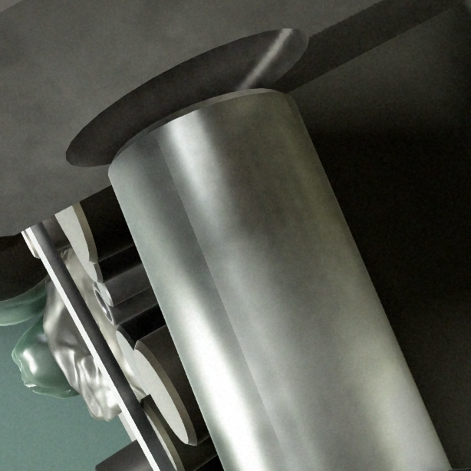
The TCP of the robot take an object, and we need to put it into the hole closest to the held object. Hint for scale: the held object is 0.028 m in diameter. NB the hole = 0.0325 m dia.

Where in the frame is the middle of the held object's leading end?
[200, 135]
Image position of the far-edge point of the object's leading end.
[210, 156]
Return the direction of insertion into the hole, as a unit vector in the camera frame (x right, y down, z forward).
[-0.45, -0.89, -0.03]
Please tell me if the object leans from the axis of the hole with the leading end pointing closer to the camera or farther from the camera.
farther
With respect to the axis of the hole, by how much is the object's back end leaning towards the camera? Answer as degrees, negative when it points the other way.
6
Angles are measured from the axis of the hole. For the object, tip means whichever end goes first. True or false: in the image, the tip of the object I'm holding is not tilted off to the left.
True
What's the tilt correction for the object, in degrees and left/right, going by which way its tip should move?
4° left
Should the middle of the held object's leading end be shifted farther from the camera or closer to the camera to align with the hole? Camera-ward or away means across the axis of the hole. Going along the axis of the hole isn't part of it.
closer
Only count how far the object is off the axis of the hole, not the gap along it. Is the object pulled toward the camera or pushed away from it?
pushed
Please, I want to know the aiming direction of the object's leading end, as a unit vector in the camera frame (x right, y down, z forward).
[-0.38, -0.92, 0.08]
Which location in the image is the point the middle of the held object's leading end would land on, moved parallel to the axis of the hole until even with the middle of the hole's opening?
[193, 122]
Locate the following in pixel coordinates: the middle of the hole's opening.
[190, 105]
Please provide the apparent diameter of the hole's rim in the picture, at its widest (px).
270 px
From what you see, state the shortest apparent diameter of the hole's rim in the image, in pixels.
67 px
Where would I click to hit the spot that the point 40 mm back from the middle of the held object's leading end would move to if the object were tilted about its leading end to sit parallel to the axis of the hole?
[325, 383]
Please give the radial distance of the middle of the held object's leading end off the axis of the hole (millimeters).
10.0 mm
